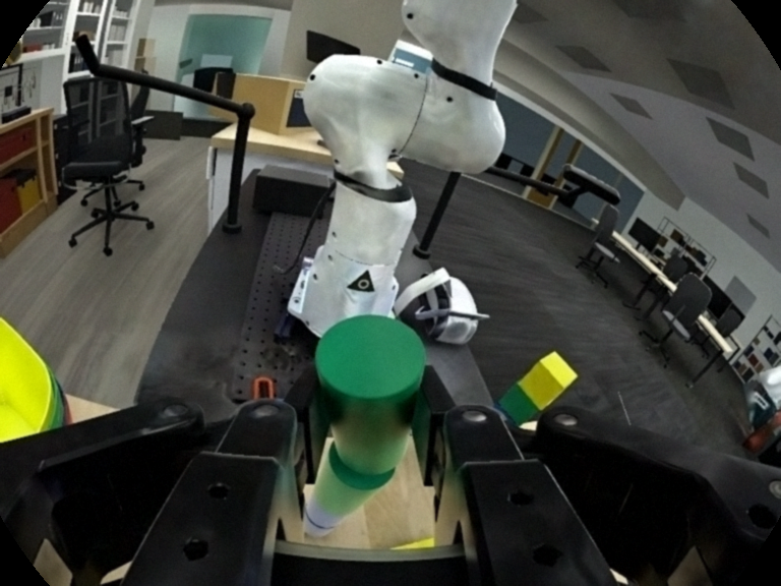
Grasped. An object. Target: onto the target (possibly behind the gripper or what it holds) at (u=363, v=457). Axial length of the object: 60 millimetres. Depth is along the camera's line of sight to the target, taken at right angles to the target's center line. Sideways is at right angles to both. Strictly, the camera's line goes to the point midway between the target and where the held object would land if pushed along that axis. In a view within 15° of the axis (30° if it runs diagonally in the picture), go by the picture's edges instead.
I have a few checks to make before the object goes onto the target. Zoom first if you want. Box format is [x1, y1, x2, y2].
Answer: [270, 300, 480, 510]
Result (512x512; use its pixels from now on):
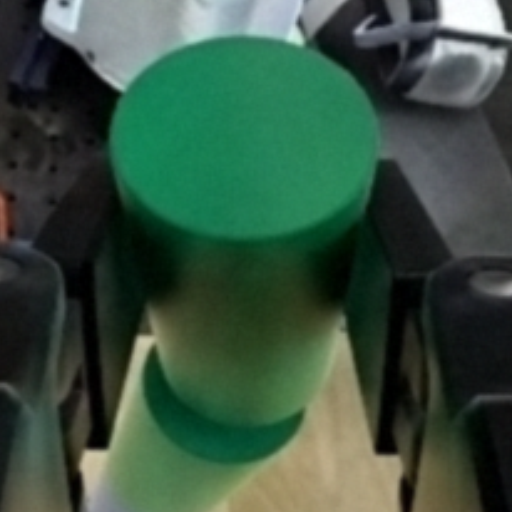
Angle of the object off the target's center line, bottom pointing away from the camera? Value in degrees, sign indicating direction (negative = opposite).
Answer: +9
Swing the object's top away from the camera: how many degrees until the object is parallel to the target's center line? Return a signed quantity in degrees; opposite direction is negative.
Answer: +9
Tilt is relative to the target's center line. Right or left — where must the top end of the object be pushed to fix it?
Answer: It must be pushed to the right.
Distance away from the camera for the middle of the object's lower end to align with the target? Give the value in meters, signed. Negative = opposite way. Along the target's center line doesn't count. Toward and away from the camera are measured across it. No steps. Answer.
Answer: -0.0050
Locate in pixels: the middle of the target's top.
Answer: (227, 385)
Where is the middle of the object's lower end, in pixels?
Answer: (246, 347)
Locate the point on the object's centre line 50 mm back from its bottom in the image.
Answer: (244, 177)
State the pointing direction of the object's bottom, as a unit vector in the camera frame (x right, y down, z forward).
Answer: [-0.04, 0.78, 0.62]
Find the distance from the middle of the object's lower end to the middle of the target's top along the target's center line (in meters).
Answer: 0.0064 m
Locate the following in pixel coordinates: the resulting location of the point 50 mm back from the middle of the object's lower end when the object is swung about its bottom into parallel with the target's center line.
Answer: (356, 177)
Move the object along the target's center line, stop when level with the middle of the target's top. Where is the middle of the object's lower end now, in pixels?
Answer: (237, 362)
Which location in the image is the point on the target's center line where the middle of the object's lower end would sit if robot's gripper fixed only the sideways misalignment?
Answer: (236, 371)
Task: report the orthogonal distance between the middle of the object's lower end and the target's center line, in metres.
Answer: 0.0051 m
